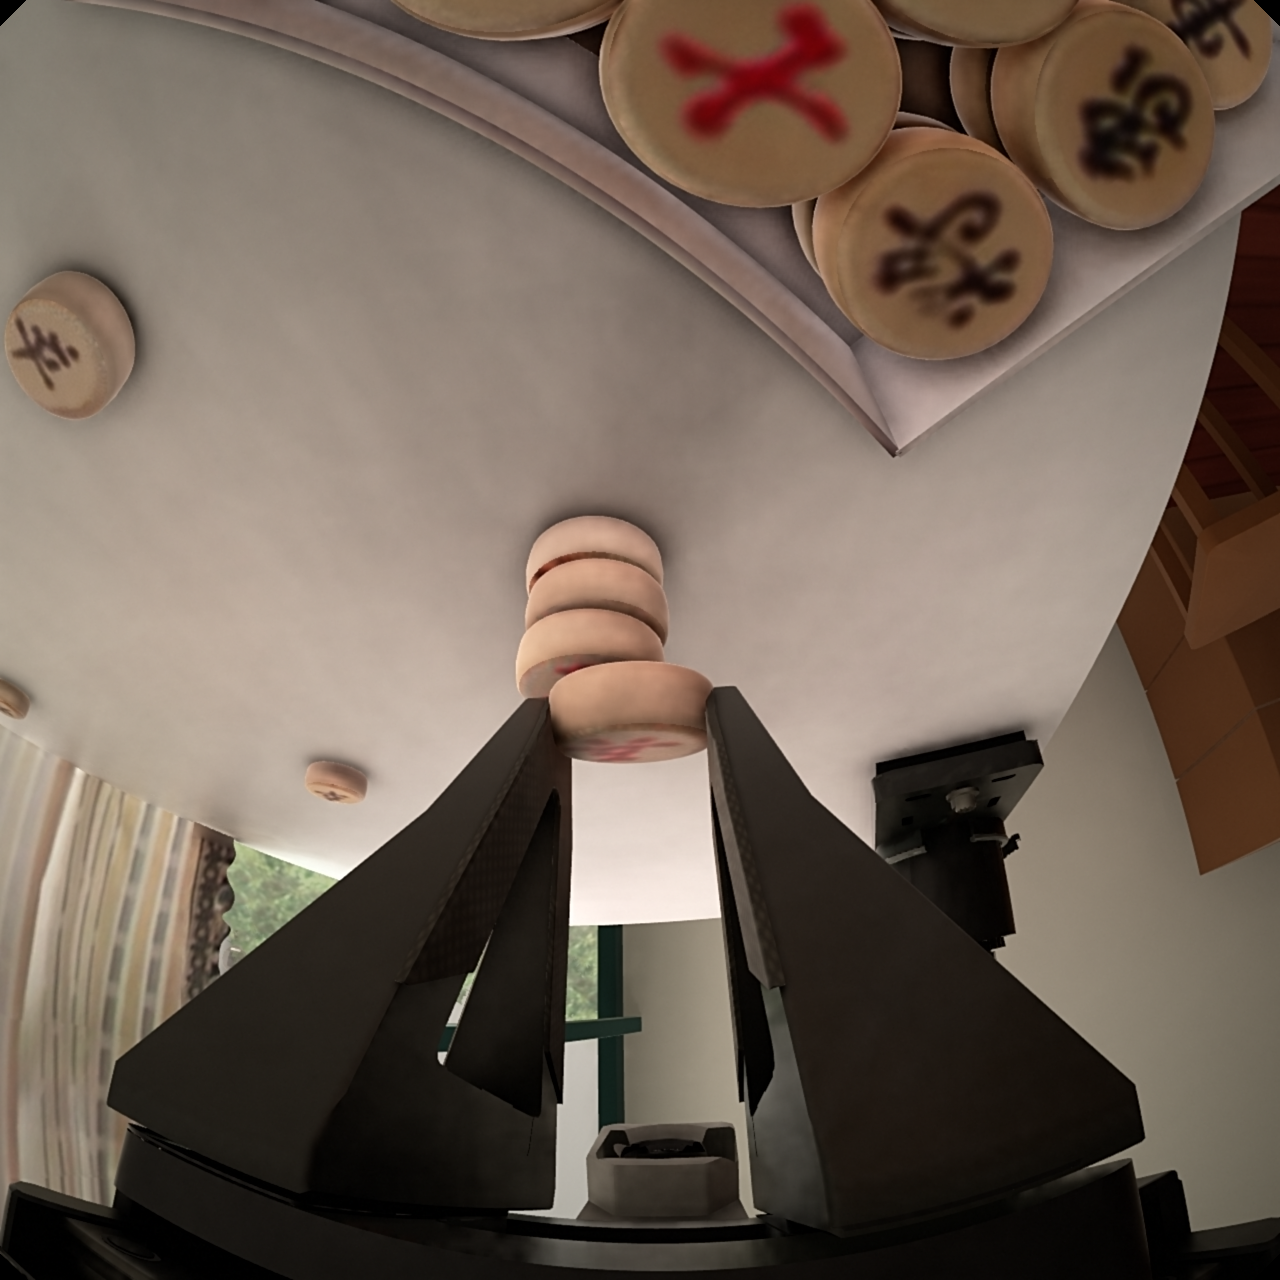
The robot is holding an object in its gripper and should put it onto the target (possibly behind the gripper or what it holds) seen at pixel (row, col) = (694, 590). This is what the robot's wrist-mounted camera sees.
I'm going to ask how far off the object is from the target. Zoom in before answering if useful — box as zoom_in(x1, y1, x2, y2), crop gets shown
zoom_in(470, 430, 900, 860)
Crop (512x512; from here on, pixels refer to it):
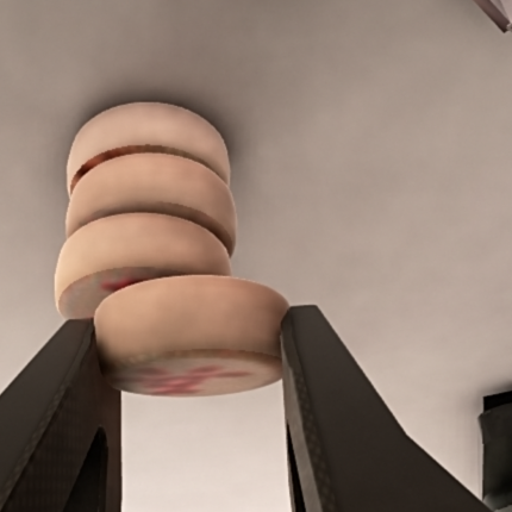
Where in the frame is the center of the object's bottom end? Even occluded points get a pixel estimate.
[192, 306]
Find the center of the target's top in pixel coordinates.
[142, 315]
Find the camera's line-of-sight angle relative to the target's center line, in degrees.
62°
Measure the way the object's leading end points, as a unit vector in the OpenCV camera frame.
[-0.04, -0.92, 0.40]
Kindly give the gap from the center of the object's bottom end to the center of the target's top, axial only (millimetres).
4 mm
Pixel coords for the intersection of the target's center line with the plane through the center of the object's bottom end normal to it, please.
[142, 336]
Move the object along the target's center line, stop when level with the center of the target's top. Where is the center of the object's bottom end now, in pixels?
[192, 283]
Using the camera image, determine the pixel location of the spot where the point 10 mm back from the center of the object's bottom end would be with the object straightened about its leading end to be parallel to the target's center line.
[193, 375]
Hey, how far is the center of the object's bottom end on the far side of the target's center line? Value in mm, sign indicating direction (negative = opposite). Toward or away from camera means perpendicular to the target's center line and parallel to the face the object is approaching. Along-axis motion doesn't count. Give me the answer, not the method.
-9
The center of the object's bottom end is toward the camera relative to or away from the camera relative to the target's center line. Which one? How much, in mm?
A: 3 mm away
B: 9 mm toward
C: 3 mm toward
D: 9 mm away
B
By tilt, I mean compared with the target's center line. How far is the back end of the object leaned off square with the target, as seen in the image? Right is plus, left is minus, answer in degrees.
2°
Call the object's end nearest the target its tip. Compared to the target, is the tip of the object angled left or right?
Left.
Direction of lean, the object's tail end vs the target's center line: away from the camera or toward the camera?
away
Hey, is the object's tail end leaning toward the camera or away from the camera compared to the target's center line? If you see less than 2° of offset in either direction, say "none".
away
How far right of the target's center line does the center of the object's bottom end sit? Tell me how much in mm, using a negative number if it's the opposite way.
7
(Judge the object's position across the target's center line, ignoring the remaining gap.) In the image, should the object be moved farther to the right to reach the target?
No
